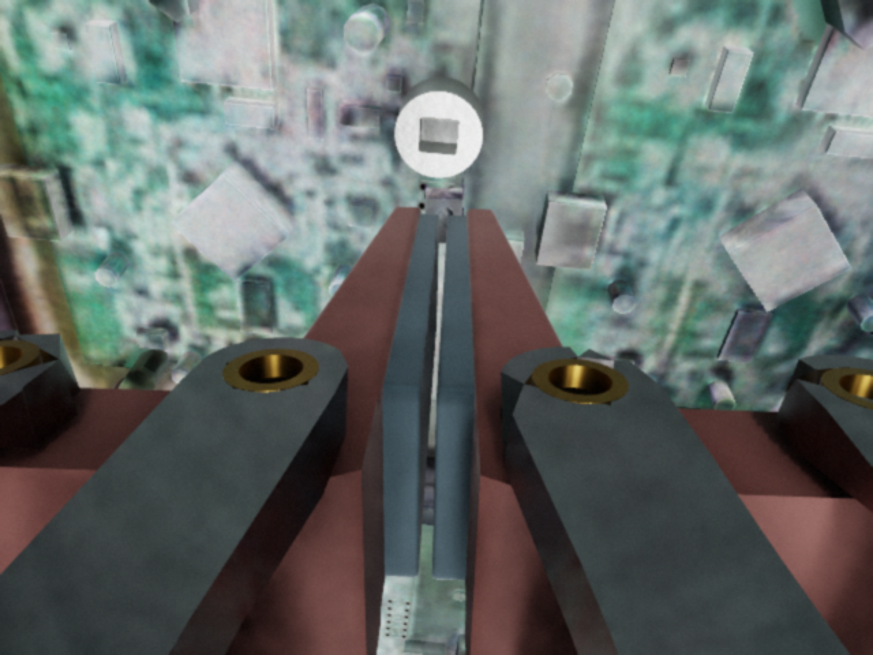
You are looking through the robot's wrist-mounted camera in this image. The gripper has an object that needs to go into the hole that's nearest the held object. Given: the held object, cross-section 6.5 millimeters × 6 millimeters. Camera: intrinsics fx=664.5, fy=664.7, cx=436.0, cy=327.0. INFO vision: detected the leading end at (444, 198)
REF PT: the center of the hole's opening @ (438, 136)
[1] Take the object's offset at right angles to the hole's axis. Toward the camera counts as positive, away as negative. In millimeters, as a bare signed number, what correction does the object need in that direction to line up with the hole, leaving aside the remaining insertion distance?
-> 3
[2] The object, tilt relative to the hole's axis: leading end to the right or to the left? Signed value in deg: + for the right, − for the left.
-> -2
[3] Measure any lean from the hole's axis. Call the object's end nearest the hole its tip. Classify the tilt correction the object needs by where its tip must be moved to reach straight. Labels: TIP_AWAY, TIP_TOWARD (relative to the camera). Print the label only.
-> TIP_AWAY
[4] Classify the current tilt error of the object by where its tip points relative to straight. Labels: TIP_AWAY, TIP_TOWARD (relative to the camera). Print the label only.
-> TIP_TOWARD
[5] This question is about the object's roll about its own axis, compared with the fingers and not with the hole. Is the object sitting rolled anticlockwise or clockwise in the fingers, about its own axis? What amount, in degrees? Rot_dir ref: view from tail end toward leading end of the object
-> 1° anticlockwise
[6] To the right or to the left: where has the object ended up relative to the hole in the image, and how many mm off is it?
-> To the right, 3 mm
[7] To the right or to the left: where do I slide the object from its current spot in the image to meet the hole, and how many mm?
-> To the left, 3 mm
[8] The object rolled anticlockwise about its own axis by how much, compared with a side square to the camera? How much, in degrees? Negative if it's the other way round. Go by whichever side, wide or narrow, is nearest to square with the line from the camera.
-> 2
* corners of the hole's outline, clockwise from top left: (420, 116), (459, 120), (456, 155), (418, 151)
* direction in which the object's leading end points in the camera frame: [0.04, -0.70, 0.72]
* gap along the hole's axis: 20 mm
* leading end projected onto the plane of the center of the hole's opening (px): (449, 153)
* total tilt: 9°
